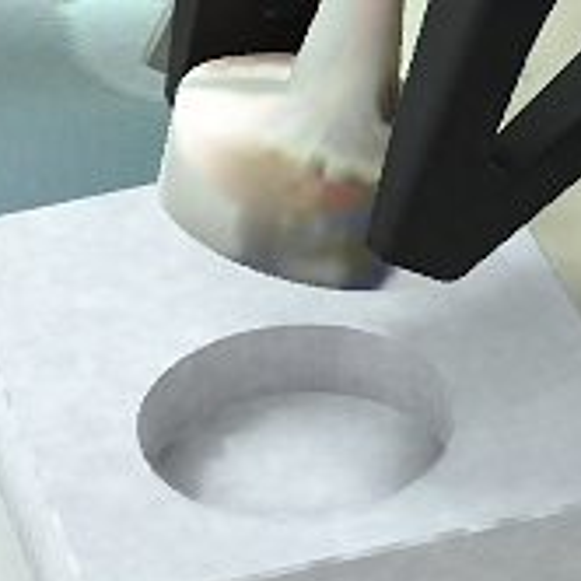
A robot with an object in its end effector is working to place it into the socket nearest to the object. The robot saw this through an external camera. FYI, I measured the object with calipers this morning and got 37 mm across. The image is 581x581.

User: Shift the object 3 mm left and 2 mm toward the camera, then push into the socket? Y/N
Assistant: No. Tilt the object's tail end 15.2° left and 9.6° toward the camera, pivoting on its leading end. Then make that move, and guide it straight in.
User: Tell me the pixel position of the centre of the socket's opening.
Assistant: (295, 418)
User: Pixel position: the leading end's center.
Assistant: (311, 221)
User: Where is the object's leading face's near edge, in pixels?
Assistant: (323, 293)
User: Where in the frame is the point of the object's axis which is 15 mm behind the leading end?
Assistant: (339, 105)
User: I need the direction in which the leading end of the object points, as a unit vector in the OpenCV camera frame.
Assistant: [-0.17, 0.84, 0.51]
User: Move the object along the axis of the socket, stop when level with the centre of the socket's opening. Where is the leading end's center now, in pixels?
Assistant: (321, 405)
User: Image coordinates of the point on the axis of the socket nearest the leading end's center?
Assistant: (284, 234)
